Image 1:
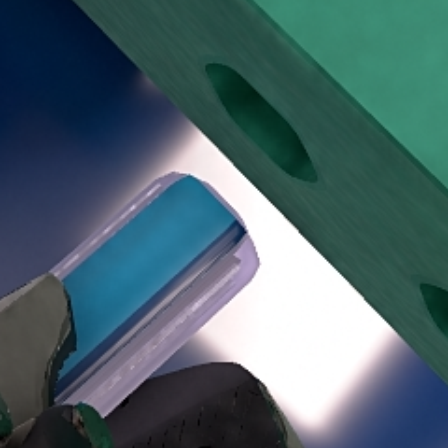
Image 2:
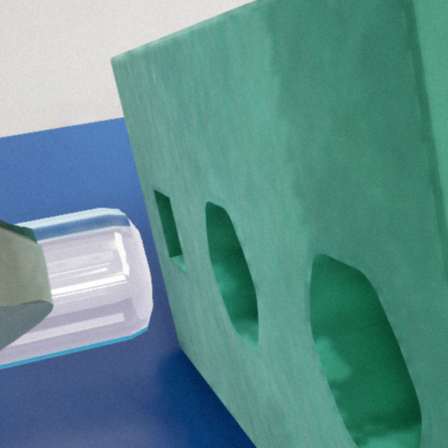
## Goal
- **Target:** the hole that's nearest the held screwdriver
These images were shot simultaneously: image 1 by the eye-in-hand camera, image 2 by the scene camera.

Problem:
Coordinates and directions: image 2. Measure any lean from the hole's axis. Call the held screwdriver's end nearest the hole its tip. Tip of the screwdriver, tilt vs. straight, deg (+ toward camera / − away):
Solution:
-2°
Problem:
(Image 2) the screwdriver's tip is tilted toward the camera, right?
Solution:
no
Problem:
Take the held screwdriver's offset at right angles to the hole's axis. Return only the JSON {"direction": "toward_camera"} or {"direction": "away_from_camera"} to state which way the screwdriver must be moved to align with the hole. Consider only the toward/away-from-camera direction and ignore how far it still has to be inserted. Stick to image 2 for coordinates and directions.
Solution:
{"direction": "away_from_camera"}
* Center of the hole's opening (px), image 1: [260, 123]
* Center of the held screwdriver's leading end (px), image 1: [224, 210]
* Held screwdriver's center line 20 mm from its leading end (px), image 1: [134, 291]
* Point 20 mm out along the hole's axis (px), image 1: [176, 197]
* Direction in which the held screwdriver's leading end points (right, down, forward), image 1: [0.73, -0.63, 0.27]
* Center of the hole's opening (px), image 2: [230, 273]
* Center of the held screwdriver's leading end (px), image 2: [143, 266]
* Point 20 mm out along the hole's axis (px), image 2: [128, 303]
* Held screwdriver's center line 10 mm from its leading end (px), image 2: [85, 278]
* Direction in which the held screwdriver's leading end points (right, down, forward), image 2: [0.96, -0.20, 0.21]
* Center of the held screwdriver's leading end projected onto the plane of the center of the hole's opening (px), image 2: [235, 240]
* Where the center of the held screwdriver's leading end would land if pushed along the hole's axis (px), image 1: [298, 144]
